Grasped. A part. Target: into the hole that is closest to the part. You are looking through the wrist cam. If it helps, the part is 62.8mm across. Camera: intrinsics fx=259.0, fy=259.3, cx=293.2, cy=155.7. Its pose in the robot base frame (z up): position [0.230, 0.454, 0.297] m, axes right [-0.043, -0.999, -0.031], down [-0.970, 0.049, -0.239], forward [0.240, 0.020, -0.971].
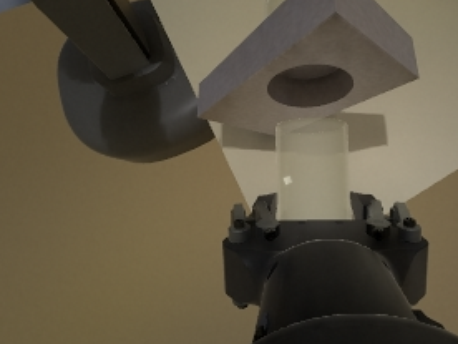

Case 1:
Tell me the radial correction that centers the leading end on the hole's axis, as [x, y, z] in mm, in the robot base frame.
[0.0, 1.0, 33.2]
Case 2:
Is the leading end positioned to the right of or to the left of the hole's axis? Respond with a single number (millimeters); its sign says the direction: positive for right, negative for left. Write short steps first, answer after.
Leading end at x=311, y=126, hole at x=310, y=89
Gap along the axis ≈ 18.3 mm
Pushed straight in, it lands at x=309, y=107
Its miss has a component of 1.2 px left
Scale that way ≈ 1.19 px/mm
Offset = 1.2 / 1.19 = 1.0 mm
So: -1.0
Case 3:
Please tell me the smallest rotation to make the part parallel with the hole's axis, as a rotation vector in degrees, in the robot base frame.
[0, 8, 2]
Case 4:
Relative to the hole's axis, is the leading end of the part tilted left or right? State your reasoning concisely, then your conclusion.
Leading end at x=311, y=126
50 mm back along its center line: x=312, y=183
If it were straight, that would be at x=314, y=182
The difference has a component of 2.0 px left
At about 1.18 px/mm, that's 2.0 / 1.18 = 1.7 mm
Its back end leans asin(1.7 / 50) = 2° that way, so its leading end points right
So: right
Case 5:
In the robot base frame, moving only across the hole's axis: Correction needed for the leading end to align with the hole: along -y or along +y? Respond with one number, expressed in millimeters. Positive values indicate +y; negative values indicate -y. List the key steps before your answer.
Move right ≈ 1.0 mm, along [0.00, -1.00, 0.06]
Move to the far side ≈ -33.2 mm, along [0.00, -0.06, -1.00]
y: 1.0 × -1.0 + -33.2 × -0.06 = 1.0 mm
So: 1.0
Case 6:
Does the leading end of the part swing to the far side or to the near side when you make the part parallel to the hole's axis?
far side
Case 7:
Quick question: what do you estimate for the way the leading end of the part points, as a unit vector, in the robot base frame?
[0.99, -0.03, 0.13]
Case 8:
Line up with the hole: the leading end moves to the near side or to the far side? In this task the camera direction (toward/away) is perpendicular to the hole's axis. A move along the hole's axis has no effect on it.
near side
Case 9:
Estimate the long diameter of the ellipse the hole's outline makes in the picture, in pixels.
86
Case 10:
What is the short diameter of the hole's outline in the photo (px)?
43
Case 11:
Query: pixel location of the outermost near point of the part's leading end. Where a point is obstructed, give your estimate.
x=310, y=117
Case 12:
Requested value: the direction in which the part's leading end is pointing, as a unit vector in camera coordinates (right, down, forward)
[-0.02, -0.99, 0.11]
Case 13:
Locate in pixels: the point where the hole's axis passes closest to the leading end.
x=311, y=111
